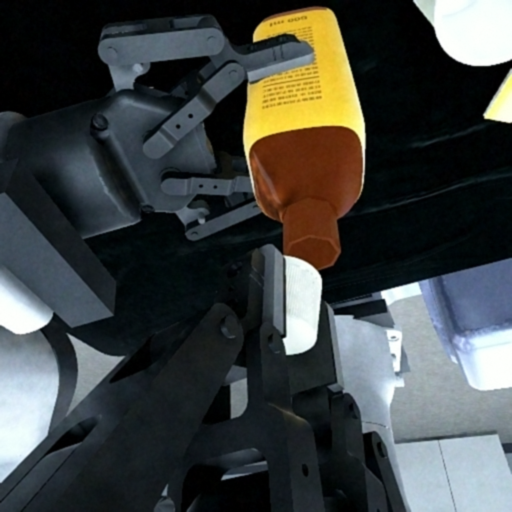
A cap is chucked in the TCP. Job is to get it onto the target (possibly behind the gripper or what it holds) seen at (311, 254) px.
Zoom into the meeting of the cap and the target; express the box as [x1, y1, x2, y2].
[170, 160, 350, 340]
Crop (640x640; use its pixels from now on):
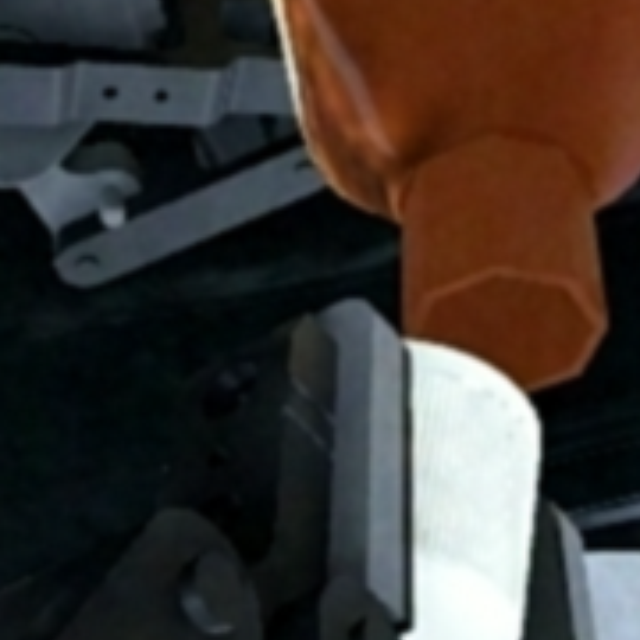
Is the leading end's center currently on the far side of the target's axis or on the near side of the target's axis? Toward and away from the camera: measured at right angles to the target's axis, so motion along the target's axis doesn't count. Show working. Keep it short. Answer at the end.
Leading end at [408, 425], target at [503, 335]
Gap along the axis ≈ 11.9 mm
Pushed straight on, it lands at [407, 344]
Its miss has a component of 5.5 px to the far side
Scale that way ≈ 5.66 px/mm
Offset = 5.5 / 5.66 = 1.0 mm
Answer: Far side
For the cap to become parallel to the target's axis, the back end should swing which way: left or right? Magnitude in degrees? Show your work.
Leading end at [408, 425]
10 mm back along its center line: [394, 499]
If it were straight, that would be at [408, 500]
The difference has a component of 13.4 px left
At about 9.45 px/mm, that's 13.4 / 9.45 = 1.4 mm
Its back end leans asin(1.4 / 10) = 8° that way, so its leading end points right
Answer: Right, 8°
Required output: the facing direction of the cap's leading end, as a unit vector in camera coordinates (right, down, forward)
[0.19, -0.74, 0.64]
